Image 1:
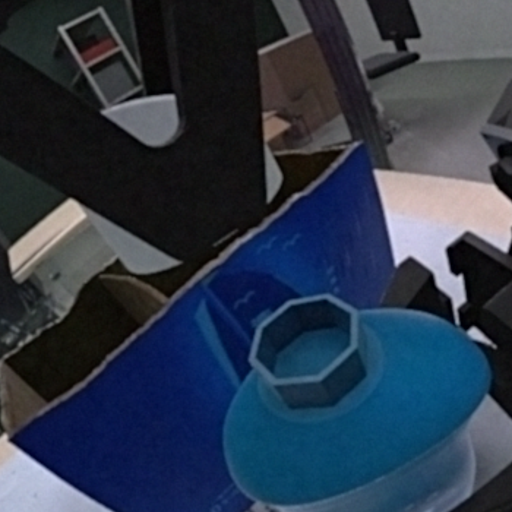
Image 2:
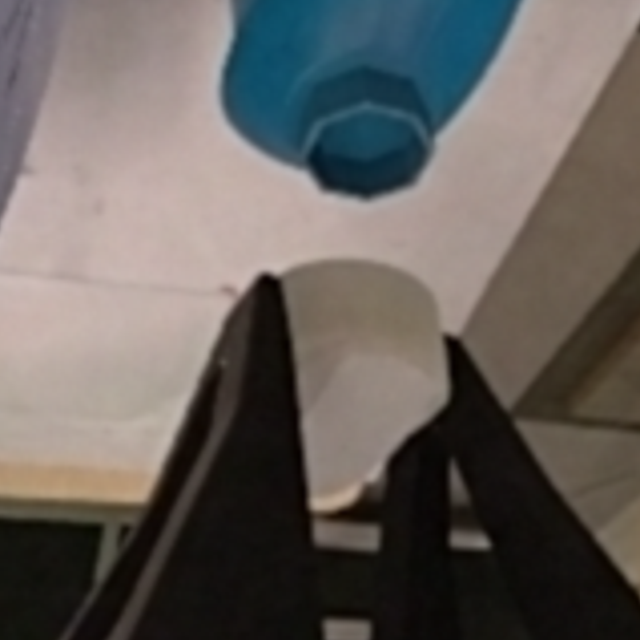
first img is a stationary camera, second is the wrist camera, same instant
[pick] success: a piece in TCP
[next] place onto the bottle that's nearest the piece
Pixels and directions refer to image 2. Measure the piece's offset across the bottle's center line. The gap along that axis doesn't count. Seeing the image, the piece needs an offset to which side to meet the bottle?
The right
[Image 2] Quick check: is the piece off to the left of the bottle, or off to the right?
It's off to the left.
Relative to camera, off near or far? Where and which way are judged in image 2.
Far
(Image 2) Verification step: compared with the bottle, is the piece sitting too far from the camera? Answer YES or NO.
YES
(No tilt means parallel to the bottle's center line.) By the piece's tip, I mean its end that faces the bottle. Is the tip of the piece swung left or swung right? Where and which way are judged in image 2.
It's swung right.
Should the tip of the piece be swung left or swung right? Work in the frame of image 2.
It should be swung left.
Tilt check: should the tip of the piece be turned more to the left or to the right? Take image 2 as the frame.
left
